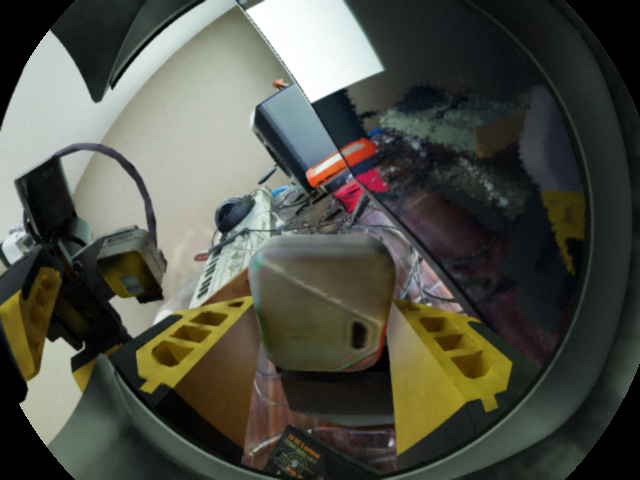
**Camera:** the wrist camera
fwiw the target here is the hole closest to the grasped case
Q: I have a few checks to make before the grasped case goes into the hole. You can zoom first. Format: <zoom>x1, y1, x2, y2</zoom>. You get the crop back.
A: <zoom>130, 120, 490, 480</zoom>
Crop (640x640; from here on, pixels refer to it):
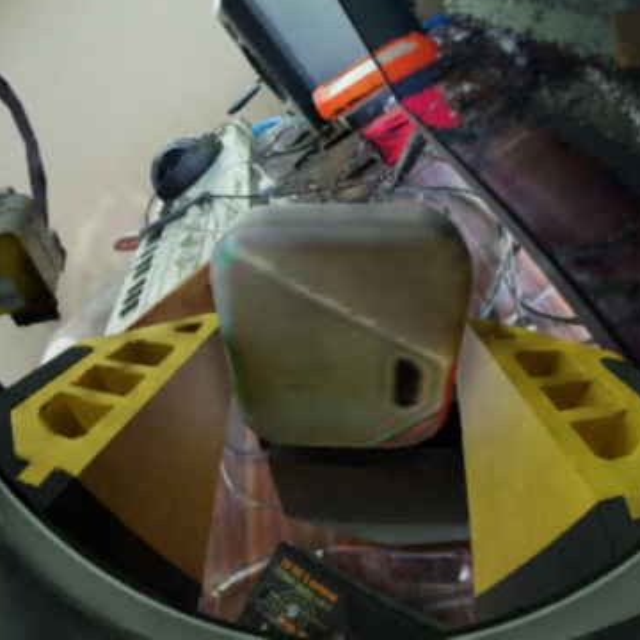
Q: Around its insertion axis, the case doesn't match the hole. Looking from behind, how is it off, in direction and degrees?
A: Counter-clockwise by 3°
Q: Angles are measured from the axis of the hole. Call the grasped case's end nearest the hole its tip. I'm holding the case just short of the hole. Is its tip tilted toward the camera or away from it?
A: Toward the camera.
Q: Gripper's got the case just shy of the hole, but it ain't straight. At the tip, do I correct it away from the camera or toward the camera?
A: Away
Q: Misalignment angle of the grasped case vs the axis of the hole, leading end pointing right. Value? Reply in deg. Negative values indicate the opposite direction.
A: 3
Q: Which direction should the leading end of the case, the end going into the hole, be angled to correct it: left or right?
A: left
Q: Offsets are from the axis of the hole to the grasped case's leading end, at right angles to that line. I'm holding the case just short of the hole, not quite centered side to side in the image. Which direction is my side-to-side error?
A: Leftward.
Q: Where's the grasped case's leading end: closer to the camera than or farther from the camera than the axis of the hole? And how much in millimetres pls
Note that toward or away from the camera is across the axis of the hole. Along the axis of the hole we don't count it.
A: 12 mm closer
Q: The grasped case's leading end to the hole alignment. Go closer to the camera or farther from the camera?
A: Farther
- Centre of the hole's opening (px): [451, 423]
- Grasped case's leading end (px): [342, 429]
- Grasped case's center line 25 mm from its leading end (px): [342, 366]
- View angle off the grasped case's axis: 38 degrees
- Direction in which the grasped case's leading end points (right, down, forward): [0.01, 0.93, 0.38]
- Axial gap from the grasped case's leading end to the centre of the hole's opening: 5 mm
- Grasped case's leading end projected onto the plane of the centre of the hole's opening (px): [342, 437]
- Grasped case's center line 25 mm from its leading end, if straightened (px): [344, 376]
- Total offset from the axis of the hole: 32 mm
